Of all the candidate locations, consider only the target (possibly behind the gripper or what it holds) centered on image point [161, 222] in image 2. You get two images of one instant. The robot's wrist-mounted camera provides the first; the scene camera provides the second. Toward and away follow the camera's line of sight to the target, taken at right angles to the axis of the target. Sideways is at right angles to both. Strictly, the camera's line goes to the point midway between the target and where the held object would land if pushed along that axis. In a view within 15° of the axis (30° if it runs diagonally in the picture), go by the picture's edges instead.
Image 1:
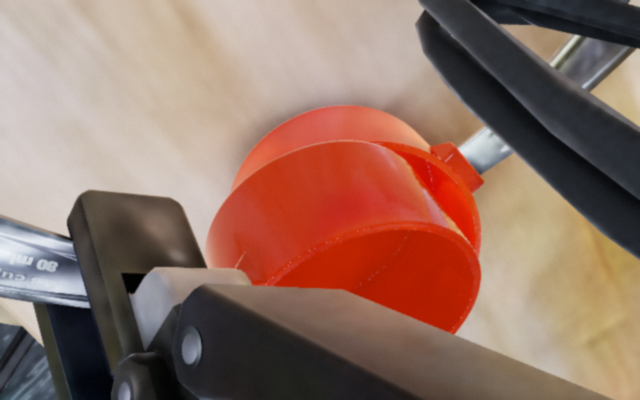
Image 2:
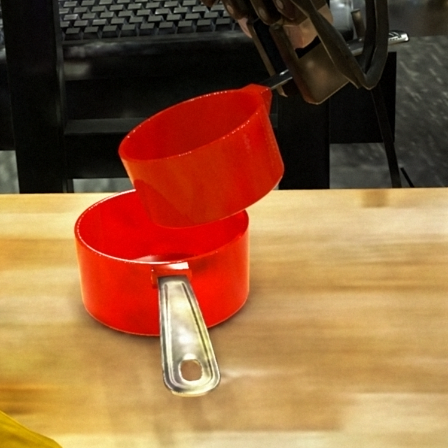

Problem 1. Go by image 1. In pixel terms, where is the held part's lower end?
(315, 228)

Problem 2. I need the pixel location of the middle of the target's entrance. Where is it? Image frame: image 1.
(362, 259)

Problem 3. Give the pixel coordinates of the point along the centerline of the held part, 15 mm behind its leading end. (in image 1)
(334, 269)

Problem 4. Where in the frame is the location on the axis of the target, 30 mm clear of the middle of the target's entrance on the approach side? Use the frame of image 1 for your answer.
(393, 319)

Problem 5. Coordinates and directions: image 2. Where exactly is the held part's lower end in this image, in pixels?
(216, 193)

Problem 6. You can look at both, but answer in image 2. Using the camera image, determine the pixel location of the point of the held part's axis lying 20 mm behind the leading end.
(200, 151)

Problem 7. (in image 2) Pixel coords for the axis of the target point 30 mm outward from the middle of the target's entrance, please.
(157, 156)

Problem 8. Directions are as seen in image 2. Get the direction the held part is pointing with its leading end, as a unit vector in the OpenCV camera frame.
[0.37, 0.84, 0.39]

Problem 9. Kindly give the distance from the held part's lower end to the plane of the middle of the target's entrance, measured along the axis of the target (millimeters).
10.4 mm

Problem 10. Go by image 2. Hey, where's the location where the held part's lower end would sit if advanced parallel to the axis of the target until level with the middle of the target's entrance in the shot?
(217, 216)

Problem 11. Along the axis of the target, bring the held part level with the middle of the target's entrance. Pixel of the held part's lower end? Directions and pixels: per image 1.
(307, 210)

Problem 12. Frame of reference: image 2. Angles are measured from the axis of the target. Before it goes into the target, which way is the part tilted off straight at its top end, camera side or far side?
Far side

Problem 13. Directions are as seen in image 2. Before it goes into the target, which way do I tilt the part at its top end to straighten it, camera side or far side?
Camera side

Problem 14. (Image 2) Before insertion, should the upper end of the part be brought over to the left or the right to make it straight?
right

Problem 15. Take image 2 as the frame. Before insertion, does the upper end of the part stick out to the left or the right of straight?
left

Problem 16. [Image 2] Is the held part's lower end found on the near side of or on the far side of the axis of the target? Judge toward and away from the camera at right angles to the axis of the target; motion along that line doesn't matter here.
Far side

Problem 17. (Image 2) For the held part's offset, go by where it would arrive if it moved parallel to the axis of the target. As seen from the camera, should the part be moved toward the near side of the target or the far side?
near

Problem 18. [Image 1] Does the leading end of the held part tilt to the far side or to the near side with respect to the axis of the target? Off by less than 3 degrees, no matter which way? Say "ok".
Near side

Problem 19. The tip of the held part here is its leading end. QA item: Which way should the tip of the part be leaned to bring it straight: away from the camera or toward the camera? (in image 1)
The tip should be leaned 17° away from the camera.
